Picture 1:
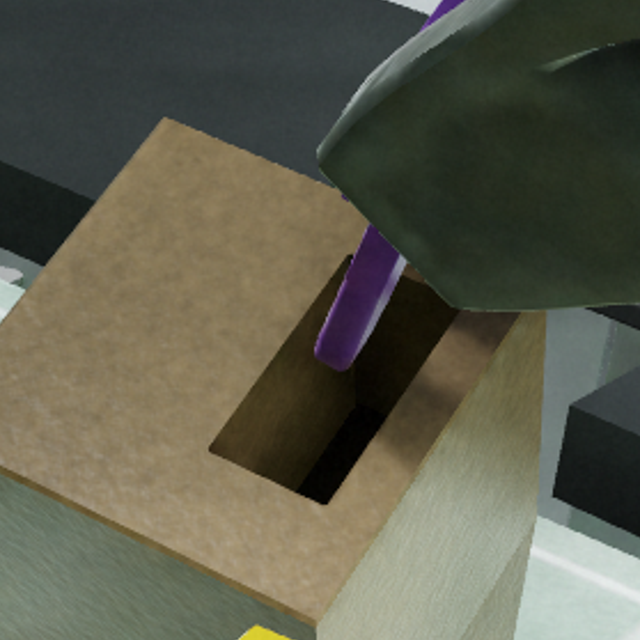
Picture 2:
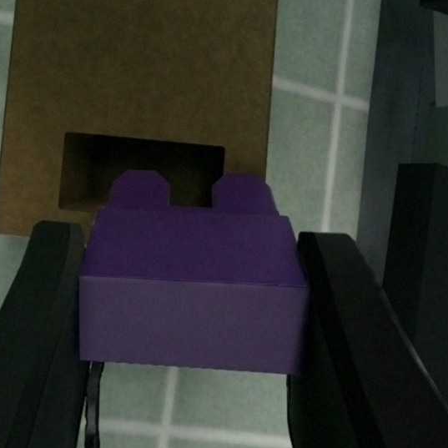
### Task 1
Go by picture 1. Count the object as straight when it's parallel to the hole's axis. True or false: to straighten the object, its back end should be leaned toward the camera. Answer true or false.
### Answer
false
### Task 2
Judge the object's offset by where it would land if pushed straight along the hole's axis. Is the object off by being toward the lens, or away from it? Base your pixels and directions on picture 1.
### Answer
Away from the lens, 8.2 mm.
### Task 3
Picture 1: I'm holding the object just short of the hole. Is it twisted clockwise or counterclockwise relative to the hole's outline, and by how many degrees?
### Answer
Counterclockwise, 3 degrees.
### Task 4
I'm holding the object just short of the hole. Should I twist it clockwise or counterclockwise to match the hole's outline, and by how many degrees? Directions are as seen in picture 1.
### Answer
Clockwise, 3 degrees.
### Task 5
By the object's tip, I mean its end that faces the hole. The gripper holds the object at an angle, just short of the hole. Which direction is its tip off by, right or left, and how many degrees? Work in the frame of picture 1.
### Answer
Left, 16 degrees
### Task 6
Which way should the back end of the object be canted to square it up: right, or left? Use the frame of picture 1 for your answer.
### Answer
It should be canted left.
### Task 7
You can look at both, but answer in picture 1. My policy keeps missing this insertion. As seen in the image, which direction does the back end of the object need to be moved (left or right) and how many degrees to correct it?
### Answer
Left, 16 degrees
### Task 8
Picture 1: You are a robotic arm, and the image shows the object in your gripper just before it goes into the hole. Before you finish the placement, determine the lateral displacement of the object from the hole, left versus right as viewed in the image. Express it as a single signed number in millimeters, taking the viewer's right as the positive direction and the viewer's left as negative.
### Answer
+4.4 mm
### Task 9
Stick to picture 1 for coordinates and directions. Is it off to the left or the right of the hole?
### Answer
right
